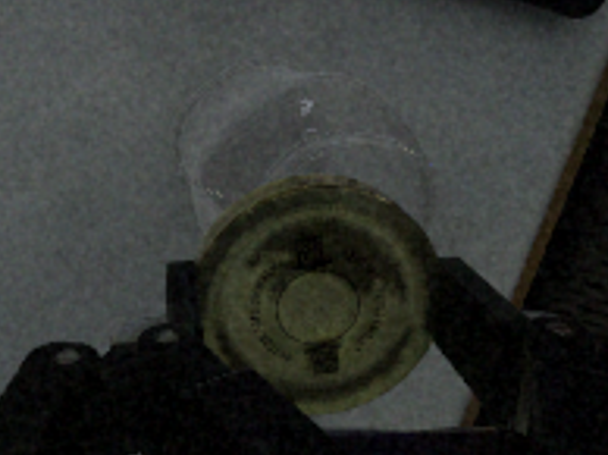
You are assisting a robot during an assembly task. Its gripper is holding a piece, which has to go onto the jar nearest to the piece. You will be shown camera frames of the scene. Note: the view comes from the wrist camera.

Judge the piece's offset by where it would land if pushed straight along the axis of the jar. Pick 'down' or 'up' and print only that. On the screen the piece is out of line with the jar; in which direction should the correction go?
up
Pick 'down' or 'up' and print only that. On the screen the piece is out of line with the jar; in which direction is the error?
down
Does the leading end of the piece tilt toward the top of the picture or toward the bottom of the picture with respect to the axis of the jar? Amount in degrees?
2° up
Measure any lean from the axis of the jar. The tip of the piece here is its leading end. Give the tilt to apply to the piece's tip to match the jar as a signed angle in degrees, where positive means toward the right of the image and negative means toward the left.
-4°
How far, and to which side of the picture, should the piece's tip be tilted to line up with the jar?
4° to the left
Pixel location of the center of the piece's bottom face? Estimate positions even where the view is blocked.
x=308, y=290
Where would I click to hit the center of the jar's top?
x=358, y=237
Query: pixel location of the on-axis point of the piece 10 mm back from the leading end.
x=316, y=307
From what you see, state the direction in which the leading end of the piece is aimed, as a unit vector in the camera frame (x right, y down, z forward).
[-0.01, -0.29, 0.96]
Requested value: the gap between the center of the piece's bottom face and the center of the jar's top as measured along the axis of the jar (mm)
15.7
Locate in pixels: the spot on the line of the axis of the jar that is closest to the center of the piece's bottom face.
x=379, y=257
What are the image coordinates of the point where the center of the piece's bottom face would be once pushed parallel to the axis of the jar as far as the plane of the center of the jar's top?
x=293, y=268
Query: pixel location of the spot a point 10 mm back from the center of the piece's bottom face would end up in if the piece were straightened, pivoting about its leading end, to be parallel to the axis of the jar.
x=318, y=306
